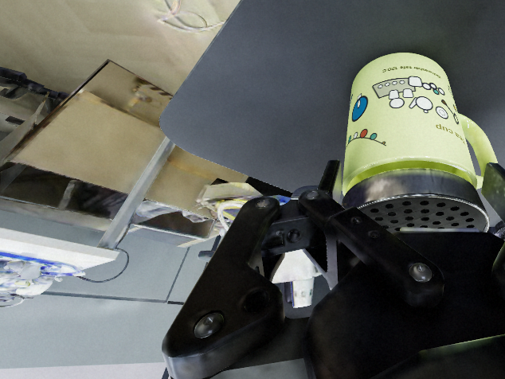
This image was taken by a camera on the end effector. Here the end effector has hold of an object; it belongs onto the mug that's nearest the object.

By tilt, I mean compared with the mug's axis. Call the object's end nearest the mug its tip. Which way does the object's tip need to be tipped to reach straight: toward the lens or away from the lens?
Toward the lens, by 5°.

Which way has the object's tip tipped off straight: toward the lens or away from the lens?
Away from the lens, by 5°.

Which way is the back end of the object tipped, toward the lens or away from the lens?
Toward the lens

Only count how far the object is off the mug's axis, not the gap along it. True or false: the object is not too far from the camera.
False

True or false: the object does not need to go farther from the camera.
True
